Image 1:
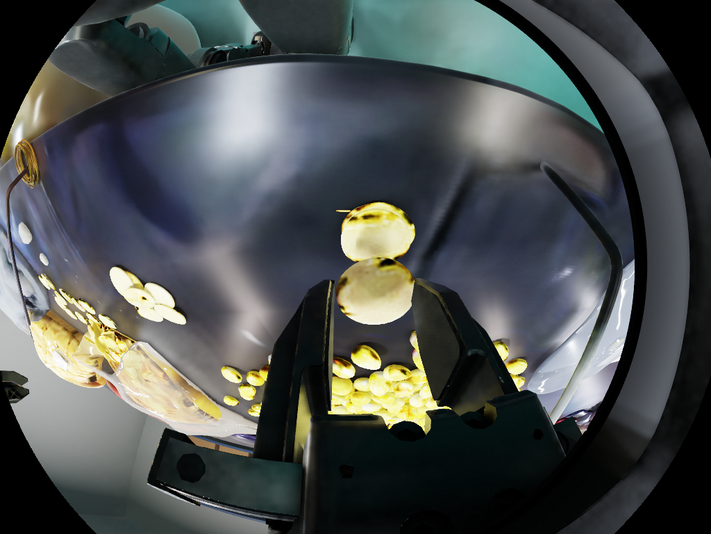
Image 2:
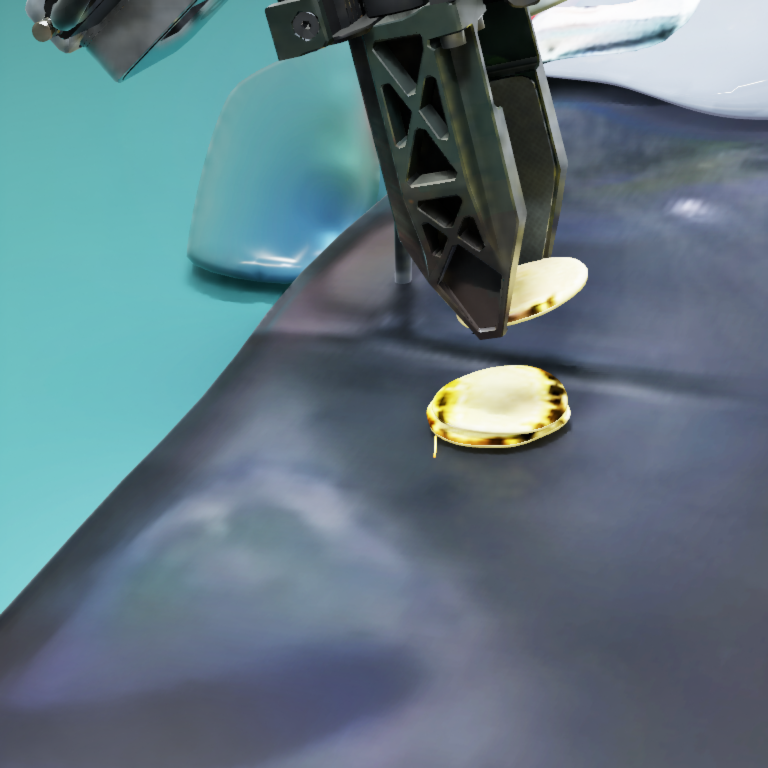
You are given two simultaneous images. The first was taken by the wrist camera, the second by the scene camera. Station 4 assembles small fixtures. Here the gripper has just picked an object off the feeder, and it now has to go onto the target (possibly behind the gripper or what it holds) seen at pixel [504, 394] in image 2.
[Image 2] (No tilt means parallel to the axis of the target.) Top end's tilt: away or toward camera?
away
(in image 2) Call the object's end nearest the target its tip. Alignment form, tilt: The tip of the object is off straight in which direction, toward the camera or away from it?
The tip is off straight by 3° toward the camera.
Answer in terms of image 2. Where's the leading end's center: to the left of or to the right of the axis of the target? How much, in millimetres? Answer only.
right, 6.0 mm
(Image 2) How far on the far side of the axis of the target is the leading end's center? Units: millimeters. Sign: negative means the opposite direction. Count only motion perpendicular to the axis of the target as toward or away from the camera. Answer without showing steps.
-1.3
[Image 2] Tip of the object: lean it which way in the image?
Left
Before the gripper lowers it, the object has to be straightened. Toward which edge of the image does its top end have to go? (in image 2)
Right
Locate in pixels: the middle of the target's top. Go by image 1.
[375, 243]
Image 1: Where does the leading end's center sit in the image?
[376, 291]
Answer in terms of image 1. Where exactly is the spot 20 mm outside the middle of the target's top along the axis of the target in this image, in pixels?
[376, 272]
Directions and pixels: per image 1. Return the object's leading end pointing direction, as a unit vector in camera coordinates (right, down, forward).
[0.06, -0.44, 0.90]
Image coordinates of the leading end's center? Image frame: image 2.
[524, 299]
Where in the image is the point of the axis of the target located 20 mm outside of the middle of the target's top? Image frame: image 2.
[500, 319]
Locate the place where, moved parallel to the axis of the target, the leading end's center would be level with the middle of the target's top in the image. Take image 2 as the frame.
[529, 395]
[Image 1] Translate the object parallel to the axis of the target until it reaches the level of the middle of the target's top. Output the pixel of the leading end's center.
[375, 252]
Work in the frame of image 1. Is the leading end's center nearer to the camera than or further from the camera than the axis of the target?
further
